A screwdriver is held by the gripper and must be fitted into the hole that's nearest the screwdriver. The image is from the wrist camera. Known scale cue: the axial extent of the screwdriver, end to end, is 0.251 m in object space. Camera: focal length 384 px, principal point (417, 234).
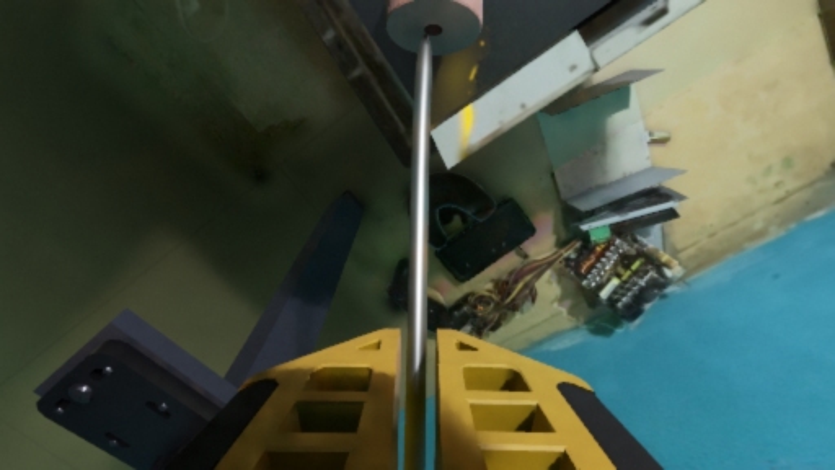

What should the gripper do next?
Tilt the screwdriver's back end 12° to the far side, pivoting on its leading end. Move the screwdriver 2 mm right and 2 mm to the far side. Then slide it straight in.
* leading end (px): (425, 35)
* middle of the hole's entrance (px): (433, 30)
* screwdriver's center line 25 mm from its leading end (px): (423, 105)
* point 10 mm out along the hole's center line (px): (432, 61)
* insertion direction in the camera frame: [0.04, -1.00, 0.07]
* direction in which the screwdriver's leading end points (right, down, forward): [0.03, -0.96, 0.28]
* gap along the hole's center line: 3 mm
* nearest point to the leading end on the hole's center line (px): (433, 38)
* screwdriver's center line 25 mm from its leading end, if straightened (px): (422, 114)
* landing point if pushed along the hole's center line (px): (425, 26)
